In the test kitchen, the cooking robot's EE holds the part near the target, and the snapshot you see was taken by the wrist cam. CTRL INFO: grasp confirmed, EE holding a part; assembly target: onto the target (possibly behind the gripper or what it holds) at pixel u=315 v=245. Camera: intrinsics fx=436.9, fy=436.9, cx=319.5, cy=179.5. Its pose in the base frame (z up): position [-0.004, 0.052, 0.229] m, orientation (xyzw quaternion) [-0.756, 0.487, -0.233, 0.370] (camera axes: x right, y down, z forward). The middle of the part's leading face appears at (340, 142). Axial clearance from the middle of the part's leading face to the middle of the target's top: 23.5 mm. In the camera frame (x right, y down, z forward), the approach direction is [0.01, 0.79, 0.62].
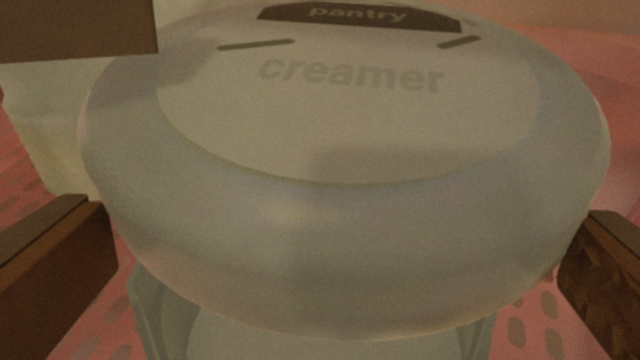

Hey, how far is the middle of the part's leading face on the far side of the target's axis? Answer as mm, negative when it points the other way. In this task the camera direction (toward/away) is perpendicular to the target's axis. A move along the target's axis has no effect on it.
6

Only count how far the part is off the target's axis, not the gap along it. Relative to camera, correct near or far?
Near

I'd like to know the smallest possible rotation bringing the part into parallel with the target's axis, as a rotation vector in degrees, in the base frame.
[-2, 3, 0]

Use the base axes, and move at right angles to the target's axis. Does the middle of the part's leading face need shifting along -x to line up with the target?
Yes

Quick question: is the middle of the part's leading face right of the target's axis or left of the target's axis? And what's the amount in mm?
5 mm right

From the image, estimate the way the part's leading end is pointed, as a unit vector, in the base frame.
[0.04, 0.03, -1.00]

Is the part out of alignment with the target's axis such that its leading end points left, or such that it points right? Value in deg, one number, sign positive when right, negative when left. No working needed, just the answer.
-1

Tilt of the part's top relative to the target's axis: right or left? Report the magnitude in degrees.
1 degree right

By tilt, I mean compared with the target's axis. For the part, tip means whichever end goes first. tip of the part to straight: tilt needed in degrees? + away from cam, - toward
-3°

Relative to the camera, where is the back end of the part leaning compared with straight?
Toward the camera

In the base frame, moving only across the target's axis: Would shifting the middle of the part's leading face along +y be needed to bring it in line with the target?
Yes

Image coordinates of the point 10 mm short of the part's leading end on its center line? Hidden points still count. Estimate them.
(341, 100)

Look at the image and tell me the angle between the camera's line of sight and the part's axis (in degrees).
54

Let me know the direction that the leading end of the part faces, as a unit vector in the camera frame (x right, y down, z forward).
[0.00, 0.75, 0.66]

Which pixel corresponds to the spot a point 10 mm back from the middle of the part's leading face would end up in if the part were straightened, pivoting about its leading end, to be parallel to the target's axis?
(341, 98)

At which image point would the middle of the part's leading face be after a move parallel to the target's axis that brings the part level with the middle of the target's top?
(338, 225)
